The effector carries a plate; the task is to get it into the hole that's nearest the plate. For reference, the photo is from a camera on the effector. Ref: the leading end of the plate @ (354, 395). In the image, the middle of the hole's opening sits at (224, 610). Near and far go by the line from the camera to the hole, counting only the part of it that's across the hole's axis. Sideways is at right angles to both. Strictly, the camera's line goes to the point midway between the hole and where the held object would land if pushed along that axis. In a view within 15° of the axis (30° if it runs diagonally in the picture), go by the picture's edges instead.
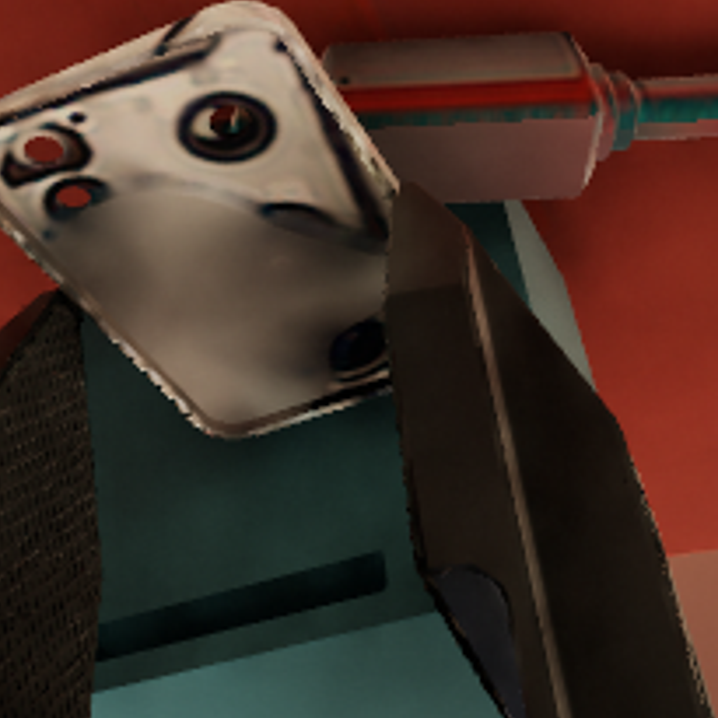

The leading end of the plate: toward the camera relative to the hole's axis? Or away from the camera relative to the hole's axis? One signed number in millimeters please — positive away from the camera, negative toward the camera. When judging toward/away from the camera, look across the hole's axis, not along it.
7.1
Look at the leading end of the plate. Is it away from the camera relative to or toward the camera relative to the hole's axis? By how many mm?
7.1 mm away
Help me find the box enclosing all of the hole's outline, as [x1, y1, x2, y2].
[75, 549, 388, 667]
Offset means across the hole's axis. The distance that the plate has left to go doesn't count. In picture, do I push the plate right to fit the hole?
No
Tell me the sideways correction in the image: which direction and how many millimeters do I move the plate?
Left, 29.4 mm
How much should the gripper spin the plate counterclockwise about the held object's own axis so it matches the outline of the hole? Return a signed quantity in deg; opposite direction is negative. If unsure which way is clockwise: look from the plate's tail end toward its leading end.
-1
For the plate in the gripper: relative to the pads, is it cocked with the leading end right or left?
Right
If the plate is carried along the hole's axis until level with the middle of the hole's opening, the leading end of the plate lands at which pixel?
(360, 402)
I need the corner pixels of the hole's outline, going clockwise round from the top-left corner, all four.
(79, 629), (384, 549), (388, 590), (75, 667)
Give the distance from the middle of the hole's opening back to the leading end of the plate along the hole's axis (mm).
1.7
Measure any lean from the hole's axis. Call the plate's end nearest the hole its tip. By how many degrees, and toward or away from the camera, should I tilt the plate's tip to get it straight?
2 degrees, toward the camera.
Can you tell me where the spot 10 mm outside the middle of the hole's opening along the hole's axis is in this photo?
(182, 573)
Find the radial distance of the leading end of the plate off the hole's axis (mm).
30.2
